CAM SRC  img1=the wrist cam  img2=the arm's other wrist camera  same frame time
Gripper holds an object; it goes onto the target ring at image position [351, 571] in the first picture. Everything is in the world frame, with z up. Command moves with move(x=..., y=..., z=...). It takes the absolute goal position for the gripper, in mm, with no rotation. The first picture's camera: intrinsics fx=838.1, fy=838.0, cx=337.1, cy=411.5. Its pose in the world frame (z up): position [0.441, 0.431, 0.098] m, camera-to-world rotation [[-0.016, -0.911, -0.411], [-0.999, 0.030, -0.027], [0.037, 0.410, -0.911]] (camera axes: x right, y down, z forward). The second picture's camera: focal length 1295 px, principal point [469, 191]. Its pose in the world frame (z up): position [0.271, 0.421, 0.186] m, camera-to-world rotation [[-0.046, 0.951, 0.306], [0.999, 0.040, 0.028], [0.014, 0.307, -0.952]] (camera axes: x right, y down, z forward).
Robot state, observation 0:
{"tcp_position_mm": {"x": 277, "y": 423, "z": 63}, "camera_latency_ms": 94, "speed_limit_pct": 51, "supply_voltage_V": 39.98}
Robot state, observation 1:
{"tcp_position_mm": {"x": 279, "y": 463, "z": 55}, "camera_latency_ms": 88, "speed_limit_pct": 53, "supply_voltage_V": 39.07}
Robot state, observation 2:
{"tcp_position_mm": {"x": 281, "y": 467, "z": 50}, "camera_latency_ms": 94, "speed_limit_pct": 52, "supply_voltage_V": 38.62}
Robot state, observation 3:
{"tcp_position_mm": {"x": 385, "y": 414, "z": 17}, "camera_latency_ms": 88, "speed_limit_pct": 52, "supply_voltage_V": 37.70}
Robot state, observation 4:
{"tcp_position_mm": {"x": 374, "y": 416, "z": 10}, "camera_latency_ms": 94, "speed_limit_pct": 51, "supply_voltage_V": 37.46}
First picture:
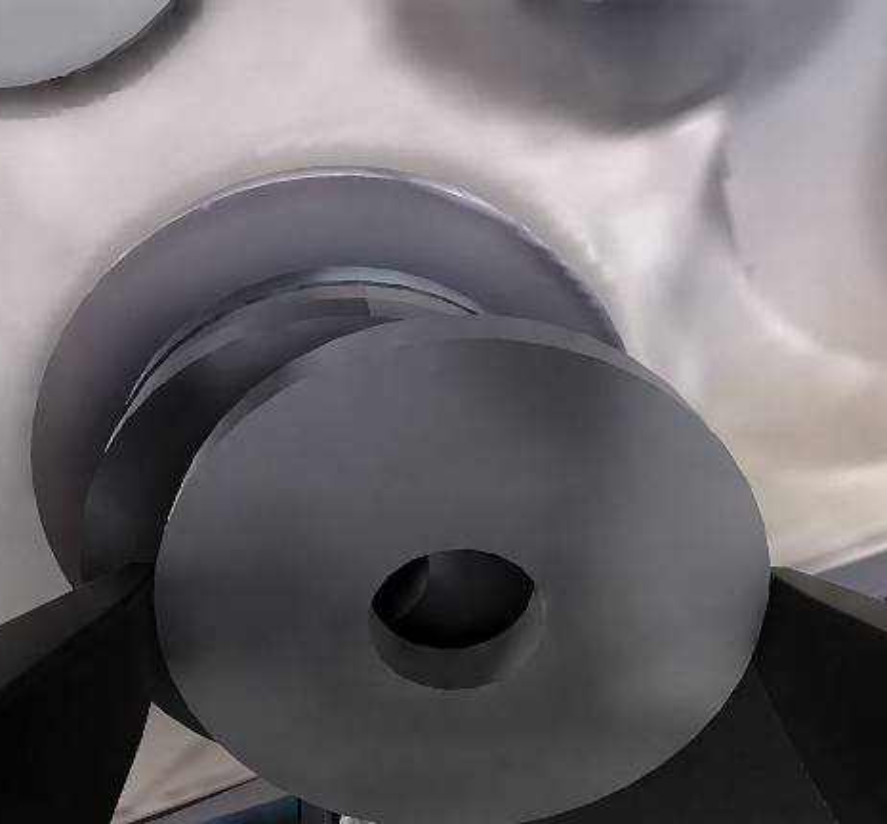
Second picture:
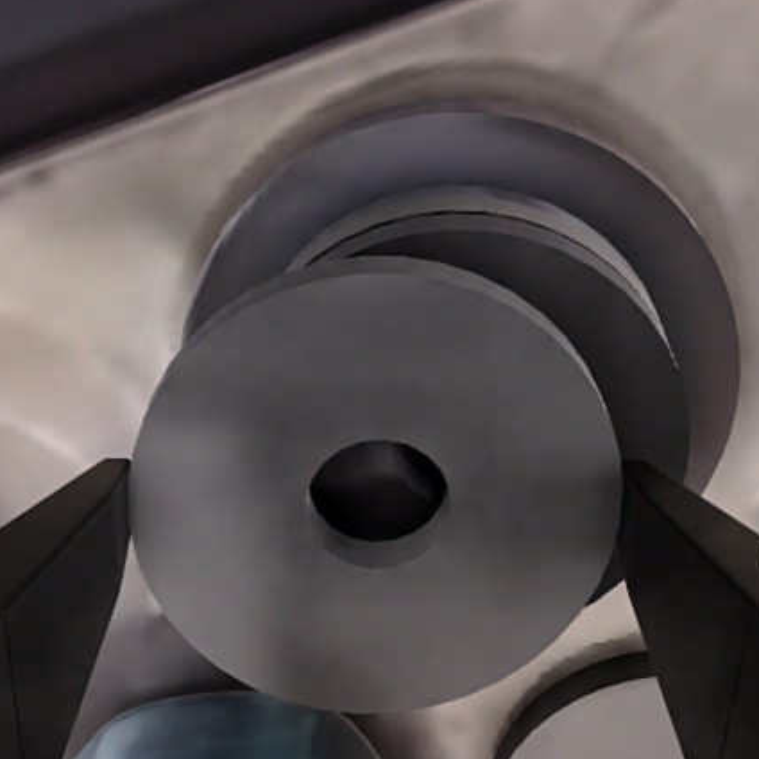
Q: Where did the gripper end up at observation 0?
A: {"x": 277, "y": 423, "z": 63}
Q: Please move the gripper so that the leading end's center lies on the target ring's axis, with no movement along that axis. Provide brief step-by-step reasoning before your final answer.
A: Now at {"x": 374, "y": 416, "z": 10}
Move by {"x": -2, "y": 13, "z": 0}
x: 374 - 2 = 372
y: 416 + 13 = 429
z: 10 + 0 = 10
So: move(x=372, y=429, z=10)
